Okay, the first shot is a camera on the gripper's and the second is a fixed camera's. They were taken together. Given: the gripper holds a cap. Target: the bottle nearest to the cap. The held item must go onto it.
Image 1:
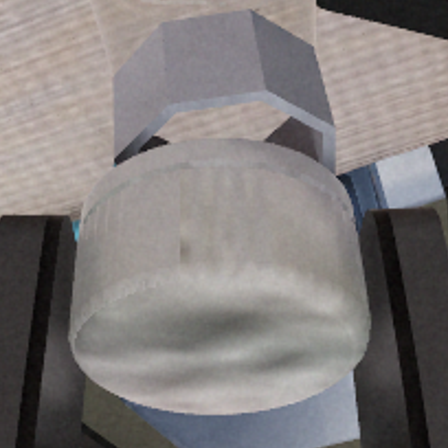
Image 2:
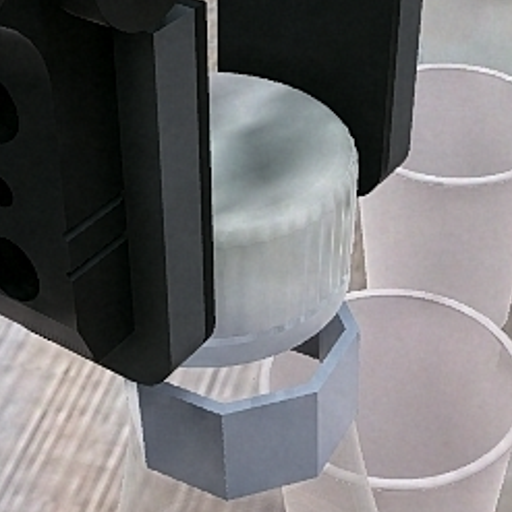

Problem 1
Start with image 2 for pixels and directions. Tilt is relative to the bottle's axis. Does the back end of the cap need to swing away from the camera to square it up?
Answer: No
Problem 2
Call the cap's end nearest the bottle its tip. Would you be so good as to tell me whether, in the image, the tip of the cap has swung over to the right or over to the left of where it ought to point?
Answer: It has swung 3° over to the left.
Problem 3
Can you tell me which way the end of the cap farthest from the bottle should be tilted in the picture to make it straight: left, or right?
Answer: Left
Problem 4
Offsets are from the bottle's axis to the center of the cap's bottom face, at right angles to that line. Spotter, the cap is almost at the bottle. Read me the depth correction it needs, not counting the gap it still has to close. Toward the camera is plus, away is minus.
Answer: +5 mm
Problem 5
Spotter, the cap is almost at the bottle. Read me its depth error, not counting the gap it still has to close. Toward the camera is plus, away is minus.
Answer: -5 mm
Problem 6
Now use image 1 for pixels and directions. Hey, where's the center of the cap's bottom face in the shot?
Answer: (217, 228)
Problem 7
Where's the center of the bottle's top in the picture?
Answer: (229, 173)
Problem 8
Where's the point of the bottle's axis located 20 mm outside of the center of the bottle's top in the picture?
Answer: (249, 329)
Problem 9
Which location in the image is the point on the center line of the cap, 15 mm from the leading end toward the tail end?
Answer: (220, 344)
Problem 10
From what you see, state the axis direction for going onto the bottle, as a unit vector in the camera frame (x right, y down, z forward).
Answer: [-0.03, -0.74, 0.67]
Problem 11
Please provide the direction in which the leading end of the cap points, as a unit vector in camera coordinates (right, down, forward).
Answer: [0.03, -0.74, 0.67]
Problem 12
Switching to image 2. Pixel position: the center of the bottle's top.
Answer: (236, 323)
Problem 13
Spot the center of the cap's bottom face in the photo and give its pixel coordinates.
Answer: (205, 271)
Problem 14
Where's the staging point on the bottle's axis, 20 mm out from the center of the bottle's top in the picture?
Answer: (228, 176)
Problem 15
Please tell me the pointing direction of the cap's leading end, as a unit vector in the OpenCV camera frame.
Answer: [-0.04, 0.84, 0.55]
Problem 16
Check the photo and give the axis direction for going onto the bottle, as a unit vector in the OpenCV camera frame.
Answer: [0.00, 0.80, 0.59]
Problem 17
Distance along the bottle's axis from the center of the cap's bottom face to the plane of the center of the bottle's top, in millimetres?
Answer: 4 mm
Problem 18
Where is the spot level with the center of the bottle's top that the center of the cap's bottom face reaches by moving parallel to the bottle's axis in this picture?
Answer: (207, 296)
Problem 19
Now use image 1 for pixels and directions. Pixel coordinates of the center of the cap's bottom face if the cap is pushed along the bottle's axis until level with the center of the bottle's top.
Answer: (214, 203)
